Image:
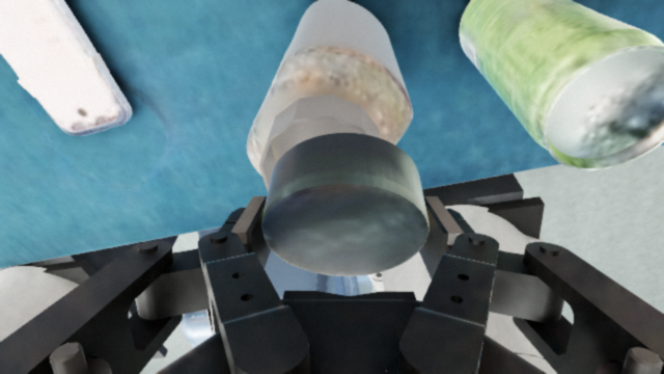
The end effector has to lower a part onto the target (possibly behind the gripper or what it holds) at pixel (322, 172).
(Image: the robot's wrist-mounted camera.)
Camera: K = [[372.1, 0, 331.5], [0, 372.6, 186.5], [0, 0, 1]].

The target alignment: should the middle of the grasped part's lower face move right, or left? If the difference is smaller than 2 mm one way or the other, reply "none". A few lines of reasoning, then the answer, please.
Leading end at (344, 188), target at (322, 172)
Gap along the axis ≈ 11.8 mm
Pushed straight on, it lands at (345, 172)
Its miss has a component of 22.8 px right
Scale that way ≈ 2.28 px/mm
Offset = 22.8 / 2.28 = 10.0 mm
=> left
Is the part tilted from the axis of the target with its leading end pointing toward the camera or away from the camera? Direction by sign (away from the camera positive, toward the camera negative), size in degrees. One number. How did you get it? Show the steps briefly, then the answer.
Leading end at (344, 188)
20 mm back along its center line: (345, 229)
If it were straight, that would be at (344, 221)
The difference has a component of 8.1 px away from the camera
At about 1.97 px/mm, that's 8.1 / 1.97 = 4.1 mm
Its rear end leans asin(4.1 / 20) = 12° that way, so its leading end points toward the camera
=> -12
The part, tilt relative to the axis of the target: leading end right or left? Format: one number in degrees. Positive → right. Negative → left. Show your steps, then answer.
Leading end at (344, 188)
20 mm back along its center line: (345, 229)
If it were straight, that would be at (344, 221)
The difference has a component of 1.3 px right
At about 2.68 px/mm, that's 1.3 / 2.68 = 0.5 mm
Its rear end leans asin(0.5 / 20) = 1° that way, so its leading end points left
=> -1
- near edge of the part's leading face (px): (350, 131)
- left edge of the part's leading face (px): (270, 186)
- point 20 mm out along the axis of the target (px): (319, 201)
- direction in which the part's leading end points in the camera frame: [0.02, -0.76, 0.65]
